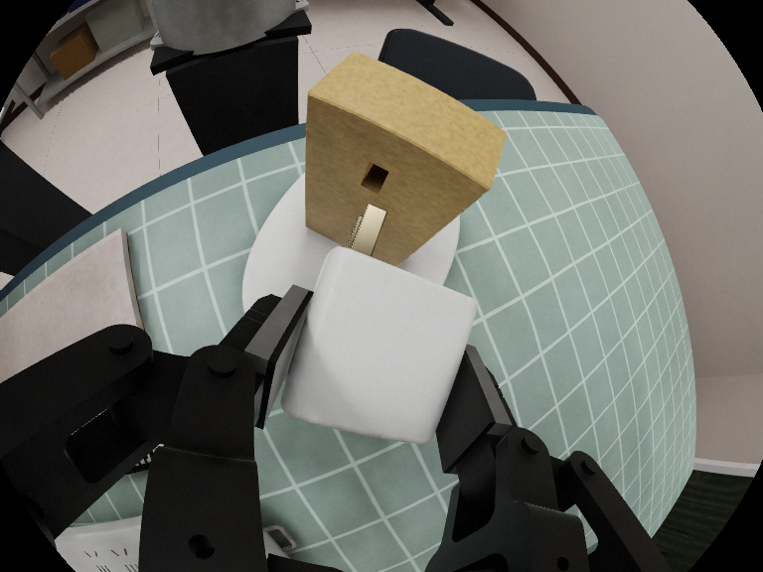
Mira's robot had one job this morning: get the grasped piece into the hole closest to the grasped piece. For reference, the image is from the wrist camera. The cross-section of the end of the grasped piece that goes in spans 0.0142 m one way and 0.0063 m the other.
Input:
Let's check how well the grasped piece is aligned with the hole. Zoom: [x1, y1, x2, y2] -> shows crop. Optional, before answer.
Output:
[230, 120, 480, 370]
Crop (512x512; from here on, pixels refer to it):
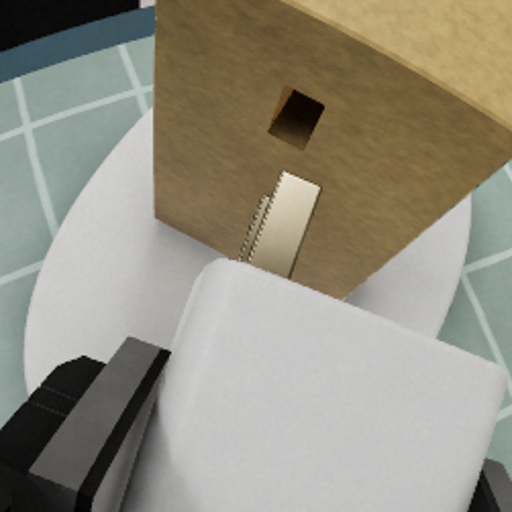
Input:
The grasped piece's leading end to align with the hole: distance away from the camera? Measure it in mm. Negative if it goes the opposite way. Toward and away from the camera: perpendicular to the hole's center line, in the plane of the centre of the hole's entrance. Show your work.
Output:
Leading end at (290, 190), hole at (294, 119)
Gap along the axis ≈ 13.1 mm
Pushed straight in, it lands at (326, 127)
Its miss has a component of 8.9 px toward the camera
Scale that way ≈ 3.47 px/mm
Offset = 8.9 / 3.47 = 2.6 mm
Answer: +2.6
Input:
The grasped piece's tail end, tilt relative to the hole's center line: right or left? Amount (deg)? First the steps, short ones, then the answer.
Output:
Leading end at (290, 190)
30 mm back along its center line: (221, 383)
If it were straight, that would be at (194, 369)
The difference has a component of 32.0 px right
At about 7.32 px/mm, that's 32.0 / 7.32 = 4.4 mm
Its tail end leans asin(4.4 / 30) = 8° that way, so its leading end points left
Answer: right, 8 degrees
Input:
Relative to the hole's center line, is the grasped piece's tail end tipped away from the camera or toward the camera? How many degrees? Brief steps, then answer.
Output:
If it were straight, the grasped piece would be seen about 62° from end-on
It's seen about 70° from end-on
Its tail end leans 70 - 62 = 8° away from the camera, so its leading end points toward the camera
Answer: away, 8 degrees
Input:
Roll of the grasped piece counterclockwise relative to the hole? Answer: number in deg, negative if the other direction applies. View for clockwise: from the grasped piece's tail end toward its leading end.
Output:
-6
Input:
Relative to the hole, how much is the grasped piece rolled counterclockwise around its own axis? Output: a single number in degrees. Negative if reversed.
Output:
-6
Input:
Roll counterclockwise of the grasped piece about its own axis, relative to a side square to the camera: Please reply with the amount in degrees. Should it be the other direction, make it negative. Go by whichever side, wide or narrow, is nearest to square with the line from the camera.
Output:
-8
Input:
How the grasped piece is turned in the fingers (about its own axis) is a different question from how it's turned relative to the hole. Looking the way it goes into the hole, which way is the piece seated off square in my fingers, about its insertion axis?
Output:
Clockwise
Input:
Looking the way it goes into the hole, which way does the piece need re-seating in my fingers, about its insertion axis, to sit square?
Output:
Counterclockwise
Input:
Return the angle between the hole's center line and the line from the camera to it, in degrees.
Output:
56 degrees
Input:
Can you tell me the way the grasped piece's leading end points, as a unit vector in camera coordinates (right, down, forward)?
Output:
[0.32, -0.94, 0.12]
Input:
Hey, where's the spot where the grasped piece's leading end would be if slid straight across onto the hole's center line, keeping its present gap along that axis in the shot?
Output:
(257, 181)
